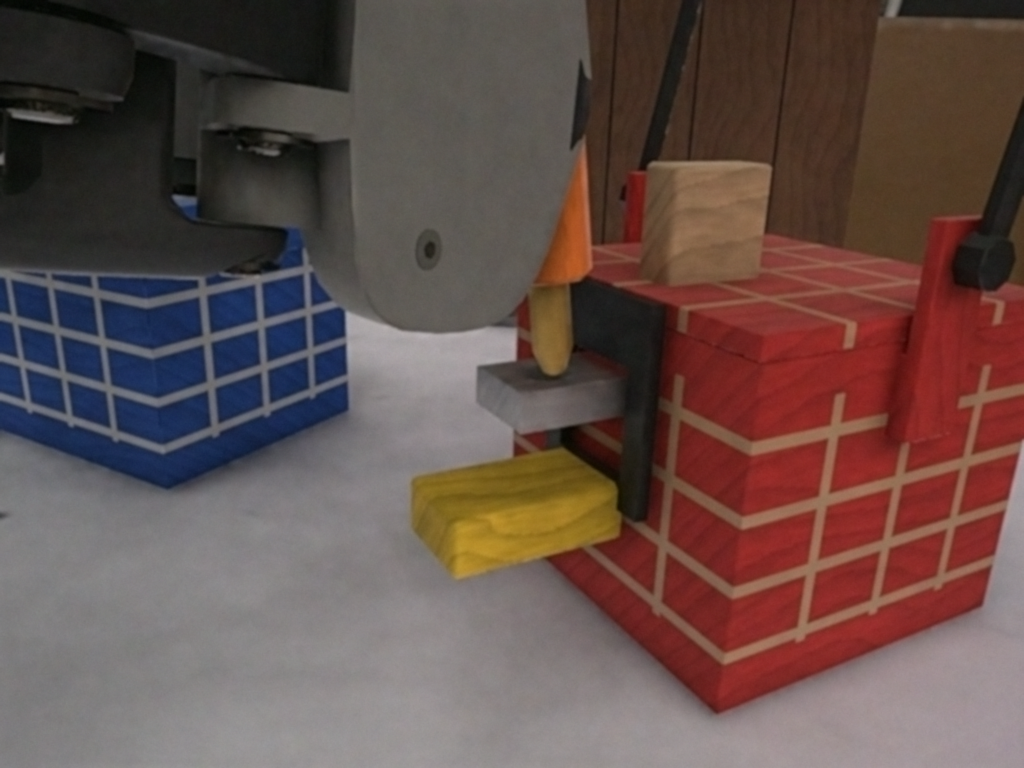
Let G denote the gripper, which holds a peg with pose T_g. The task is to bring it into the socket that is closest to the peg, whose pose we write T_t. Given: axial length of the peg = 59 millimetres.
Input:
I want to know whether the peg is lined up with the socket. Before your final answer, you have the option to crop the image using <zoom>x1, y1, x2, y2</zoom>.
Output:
<zoom>460, 210, 720, 470</zoom>
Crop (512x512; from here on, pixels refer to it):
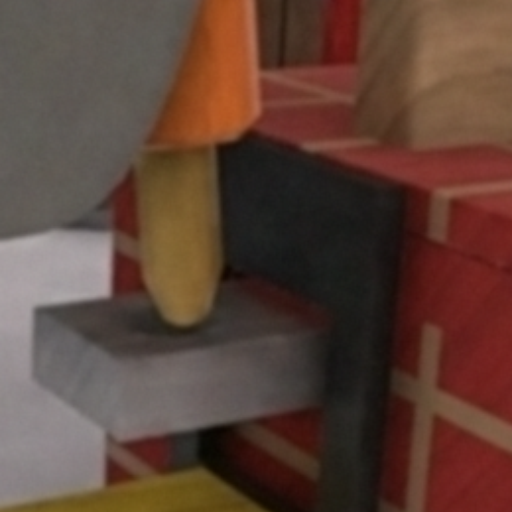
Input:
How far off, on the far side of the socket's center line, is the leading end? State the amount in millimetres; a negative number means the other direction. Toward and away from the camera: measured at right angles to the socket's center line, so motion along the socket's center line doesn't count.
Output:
-8.3
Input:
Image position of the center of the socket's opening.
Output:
(166, 319)
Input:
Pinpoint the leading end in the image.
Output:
(186, 319)
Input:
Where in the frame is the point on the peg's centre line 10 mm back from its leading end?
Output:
(177, 198)
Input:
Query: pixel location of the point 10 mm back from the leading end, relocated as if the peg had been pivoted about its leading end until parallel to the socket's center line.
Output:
(191, 198)
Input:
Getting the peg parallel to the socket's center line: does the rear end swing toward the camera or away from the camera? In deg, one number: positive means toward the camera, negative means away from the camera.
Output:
2
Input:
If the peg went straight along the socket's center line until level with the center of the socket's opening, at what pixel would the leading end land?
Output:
(184, 351)
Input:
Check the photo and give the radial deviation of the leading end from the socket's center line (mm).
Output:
8.4
